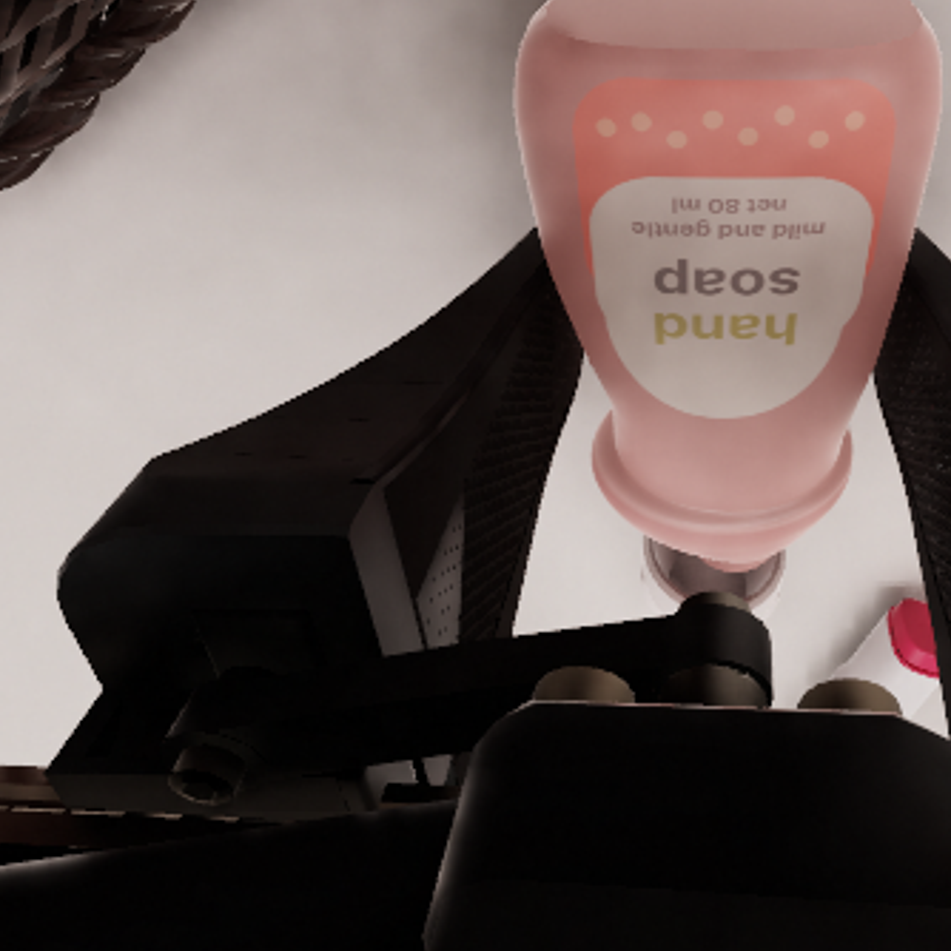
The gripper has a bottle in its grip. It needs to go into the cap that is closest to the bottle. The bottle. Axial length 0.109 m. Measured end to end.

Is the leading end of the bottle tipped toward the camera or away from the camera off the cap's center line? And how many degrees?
away, 10°
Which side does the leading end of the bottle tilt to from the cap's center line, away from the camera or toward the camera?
away
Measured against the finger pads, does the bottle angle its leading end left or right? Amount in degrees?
left, 1°
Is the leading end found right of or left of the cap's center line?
right
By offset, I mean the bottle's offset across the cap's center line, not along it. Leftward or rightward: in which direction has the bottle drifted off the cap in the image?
Rightward
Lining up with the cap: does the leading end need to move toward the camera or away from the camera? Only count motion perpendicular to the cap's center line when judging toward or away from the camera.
toward
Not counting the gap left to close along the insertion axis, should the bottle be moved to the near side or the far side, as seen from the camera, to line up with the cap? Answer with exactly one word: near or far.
near
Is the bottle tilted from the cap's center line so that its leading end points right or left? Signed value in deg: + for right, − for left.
+4
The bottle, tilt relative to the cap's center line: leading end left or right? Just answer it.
right
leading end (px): (732, 521)
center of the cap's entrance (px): (715, 540)
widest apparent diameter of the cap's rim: 125 px
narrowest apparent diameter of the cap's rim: 110 px
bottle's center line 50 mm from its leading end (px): (741, 343)
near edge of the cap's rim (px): (704, 600)
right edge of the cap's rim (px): (776, 555)
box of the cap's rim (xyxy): [653, 487, 775, 602]
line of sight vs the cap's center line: 39°
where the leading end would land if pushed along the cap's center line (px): (730, 534)
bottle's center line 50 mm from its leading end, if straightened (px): (769, 313)
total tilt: 11°
